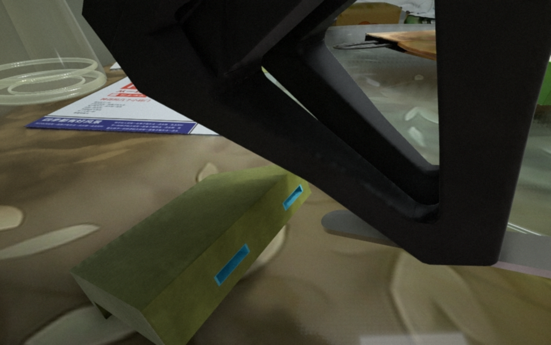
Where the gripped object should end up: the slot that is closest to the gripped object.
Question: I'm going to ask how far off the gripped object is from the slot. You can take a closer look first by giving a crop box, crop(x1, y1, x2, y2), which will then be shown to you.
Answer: crop(260, 150, 380, 270)
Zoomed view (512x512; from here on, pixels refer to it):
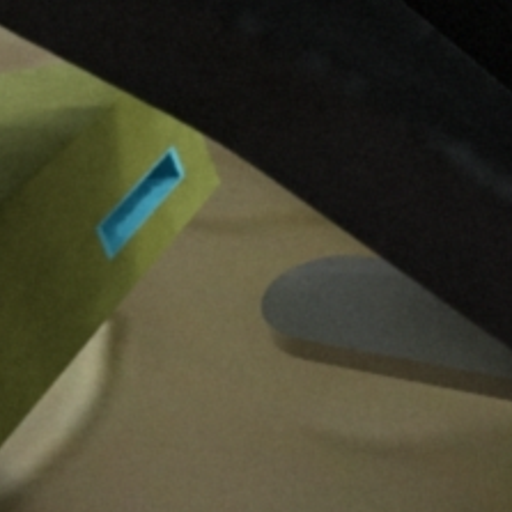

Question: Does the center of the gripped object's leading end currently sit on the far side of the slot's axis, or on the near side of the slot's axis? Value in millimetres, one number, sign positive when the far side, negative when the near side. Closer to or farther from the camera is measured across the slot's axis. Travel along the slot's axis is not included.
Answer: 0.9

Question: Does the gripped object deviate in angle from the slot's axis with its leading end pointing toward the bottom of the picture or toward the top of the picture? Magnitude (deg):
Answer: Up, 7°

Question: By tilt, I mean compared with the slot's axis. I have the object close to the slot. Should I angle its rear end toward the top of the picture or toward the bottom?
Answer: Top

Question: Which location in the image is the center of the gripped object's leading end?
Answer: [271, 295]

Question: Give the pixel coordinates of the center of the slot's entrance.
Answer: [142, 200]

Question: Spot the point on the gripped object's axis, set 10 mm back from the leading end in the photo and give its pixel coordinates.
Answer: [396, 315]

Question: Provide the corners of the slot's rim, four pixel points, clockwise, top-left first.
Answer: [170, 151], [180, 177], [113, 253], [101, 225]

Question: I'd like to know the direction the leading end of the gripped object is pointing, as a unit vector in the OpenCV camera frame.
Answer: [-0.77, -0.03, 0.64]

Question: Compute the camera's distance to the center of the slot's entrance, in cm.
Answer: 9.4 cm

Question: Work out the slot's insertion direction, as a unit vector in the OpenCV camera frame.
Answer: [-0.76, 0.10, 0.64]

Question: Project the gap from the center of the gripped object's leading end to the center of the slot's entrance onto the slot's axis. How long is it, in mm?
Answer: 11.3 mm

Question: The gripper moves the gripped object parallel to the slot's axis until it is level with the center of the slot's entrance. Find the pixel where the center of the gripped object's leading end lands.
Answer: [151, 293]

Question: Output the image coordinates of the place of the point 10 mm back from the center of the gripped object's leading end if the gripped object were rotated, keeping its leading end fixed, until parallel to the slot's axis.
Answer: [396, 298]
